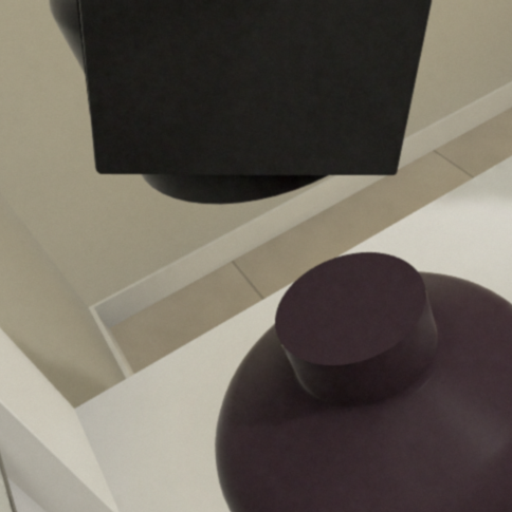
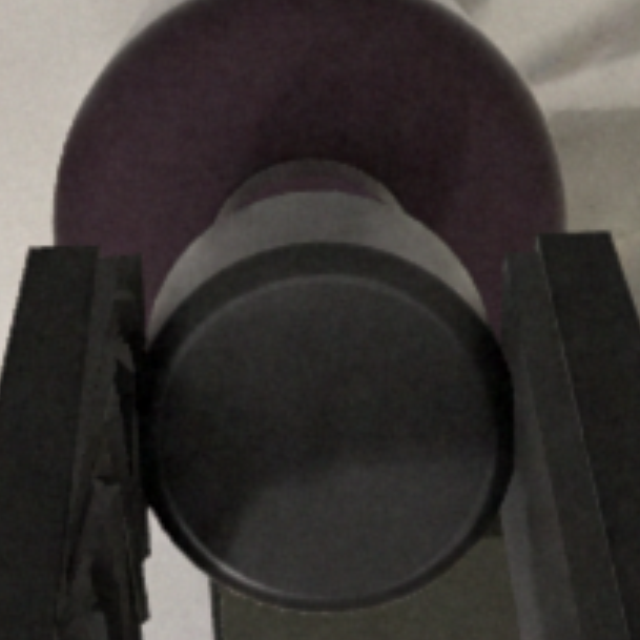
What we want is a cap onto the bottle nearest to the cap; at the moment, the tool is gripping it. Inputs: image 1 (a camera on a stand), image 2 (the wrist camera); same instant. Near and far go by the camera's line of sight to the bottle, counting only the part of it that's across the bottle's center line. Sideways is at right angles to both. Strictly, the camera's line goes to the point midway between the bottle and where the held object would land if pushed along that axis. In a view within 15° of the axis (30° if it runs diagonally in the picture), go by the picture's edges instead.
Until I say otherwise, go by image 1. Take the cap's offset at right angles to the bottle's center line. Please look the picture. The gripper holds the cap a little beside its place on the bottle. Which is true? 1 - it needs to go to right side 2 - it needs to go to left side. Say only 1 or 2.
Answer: 1

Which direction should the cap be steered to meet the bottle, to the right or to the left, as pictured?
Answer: It should be steered to the right.

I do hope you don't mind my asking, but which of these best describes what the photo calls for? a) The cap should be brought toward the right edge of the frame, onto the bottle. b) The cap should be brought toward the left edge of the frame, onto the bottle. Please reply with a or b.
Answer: a
